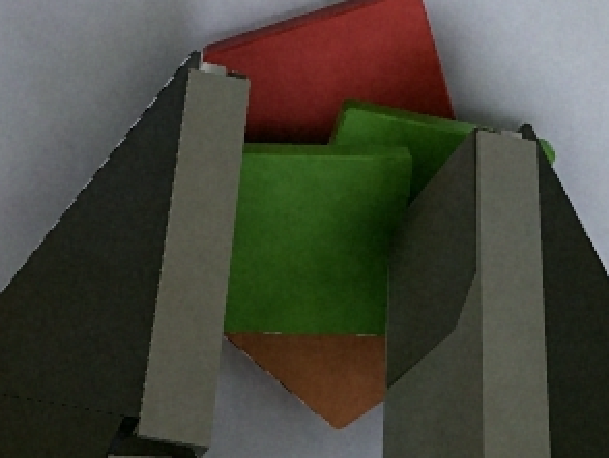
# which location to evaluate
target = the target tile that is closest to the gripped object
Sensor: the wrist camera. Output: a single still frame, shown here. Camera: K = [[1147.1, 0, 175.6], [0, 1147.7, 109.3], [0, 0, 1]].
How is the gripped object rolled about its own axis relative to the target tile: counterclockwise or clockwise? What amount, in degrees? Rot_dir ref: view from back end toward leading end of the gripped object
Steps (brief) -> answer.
Across its leading end, its midline runs from (185, 232) to (398, 237)
Matched to the target tile, that would run from (188, 213) to (393, 255)
So it's rolled about 12° counterclockwise
=> Counterclockwise, 12 degrees
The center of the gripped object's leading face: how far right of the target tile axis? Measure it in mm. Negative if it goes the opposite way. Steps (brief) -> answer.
Leading end at (292, 235), target tile at (417, 221)
Gap along the axis ≈ 0.3 mm
Pushed straight on, it lands at (292, 233)
Its miss has a component of 125.4 px left
Scale that way ≈ 8.36 px/mm
Offset = 125.4 / 8.36 = 15.0 mm
=> -15.0
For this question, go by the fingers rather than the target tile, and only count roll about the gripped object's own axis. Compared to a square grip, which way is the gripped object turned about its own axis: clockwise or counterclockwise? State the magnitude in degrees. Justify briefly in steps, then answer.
Across its leading end, its midline runs from (185, 232) to (398, 237)
Square in the fingers, that would run from (188, 214) to (394, 254)
So it's rolled about 12° counterclockwise
=> Counterclockwise, 12 degrees
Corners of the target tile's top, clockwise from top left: (345, 106), (560, 152), (482, 324), (284, 285)
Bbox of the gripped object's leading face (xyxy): [184, 140, 410, 321]
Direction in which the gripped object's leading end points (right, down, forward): [0.02, -0.48, 0.88]
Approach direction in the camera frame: [0.01, -0.48, 0.88]
